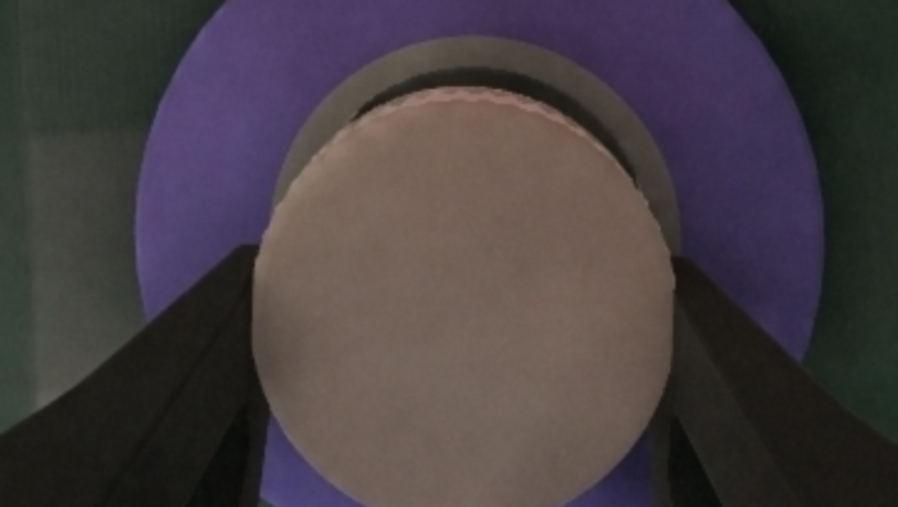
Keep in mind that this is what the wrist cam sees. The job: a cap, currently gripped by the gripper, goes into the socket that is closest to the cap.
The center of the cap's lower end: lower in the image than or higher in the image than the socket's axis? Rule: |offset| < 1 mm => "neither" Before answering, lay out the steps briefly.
Leading end at (463, 279), socket at (473, 241)
Gap along the axis ≈ 15.3 mm
Pushed straight in, it lands at (472, 243)
Its miss has a component of 2.1 px toward the bottom of the picture
Scale that way ≈ 8.93 px/mm
Offset = 2.1 / 8.93 = 0.2 mm
=> neither
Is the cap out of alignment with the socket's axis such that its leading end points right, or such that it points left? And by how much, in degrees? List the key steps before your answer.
Leading end at (463, 279)
10 mm back along its center line: (463, 300)
If it were straight, that would be at (456, 308)
The difference has a component of 7.0 px right
At about 11.06 px/mm, that's 7.0 / 11.06 = 0.6 mm
Its tail end leans asin(0.6 / 10) = 3° that way, so its leading end points left
=> 3° left
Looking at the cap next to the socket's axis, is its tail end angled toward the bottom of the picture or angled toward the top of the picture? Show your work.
Leading end at (463, 279)
10 mm back along its center line: (463, 300)
If it were straight, that would be at (456, 308)
The difference has a component of 7.8 px toward the top of the picture
At about 10.93 px/mm, that's 7.8 / 10.93 = 0.7 mm
Its tail end leans asin(0.7 / 10) = 4° that way, so its leading end points toward the bottom of the picture
=> up
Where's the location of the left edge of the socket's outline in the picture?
(299, 239)
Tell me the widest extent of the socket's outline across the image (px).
351
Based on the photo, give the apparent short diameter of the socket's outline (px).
343
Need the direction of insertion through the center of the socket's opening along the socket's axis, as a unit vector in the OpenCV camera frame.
[0.07, -0.05, 1.00]
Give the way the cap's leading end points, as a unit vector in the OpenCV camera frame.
[0.00, 0.02, 1.00]
